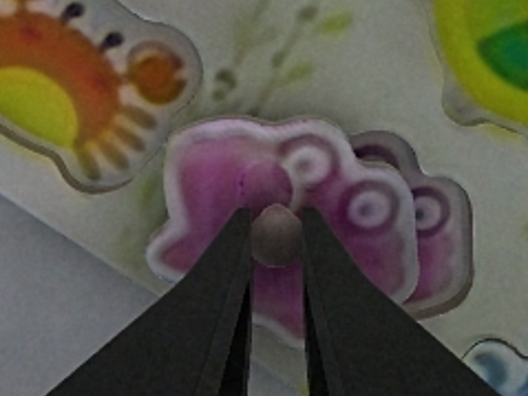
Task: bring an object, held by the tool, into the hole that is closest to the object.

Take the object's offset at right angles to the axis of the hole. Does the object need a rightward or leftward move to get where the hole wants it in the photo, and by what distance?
Rightward, 14.6 mm
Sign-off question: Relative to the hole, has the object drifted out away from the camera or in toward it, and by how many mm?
In toward the camera, 7.8 mm
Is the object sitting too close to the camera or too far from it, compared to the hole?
Too close
